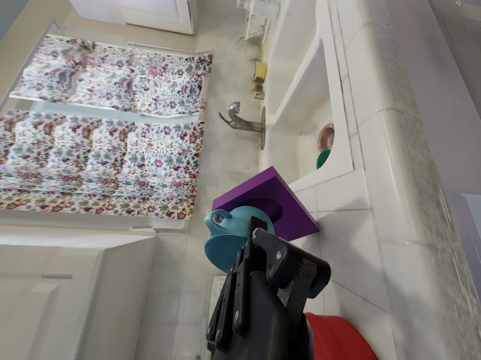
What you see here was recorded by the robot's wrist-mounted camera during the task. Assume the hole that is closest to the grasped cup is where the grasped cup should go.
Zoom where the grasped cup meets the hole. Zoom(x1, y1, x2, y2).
zoom(190, 140, 320, 270)
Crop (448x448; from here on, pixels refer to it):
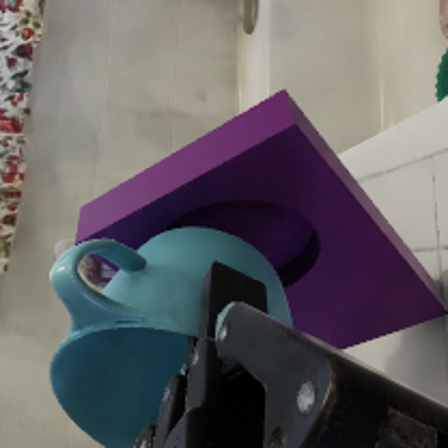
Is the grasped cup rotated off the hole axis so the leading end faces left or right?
right
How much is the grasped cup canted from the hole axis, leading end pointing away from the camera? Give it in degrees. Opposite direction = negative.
9
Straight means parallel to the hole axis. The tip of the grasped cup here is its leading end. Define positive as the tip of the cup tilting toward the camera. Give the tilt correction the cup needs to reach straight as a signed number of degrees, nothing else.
9
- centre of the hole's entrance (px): [236, 255]
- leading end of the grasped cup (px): [207, 277]
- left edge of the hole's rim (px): [153, 263]
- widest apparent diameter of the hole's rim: 167 px
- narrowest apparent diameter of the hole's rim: 100 px
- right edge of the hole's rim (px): [320, 248]
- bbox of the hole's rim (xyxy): [153, 200, 320, 300]
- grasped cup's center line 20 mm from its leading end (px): [199, 312]
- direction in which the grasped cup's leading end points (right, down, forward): [0.24, -0.54, 0.81]
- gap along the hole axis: 11.5 mm
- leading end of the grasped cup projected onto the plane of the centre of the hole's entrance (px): [206, 256]
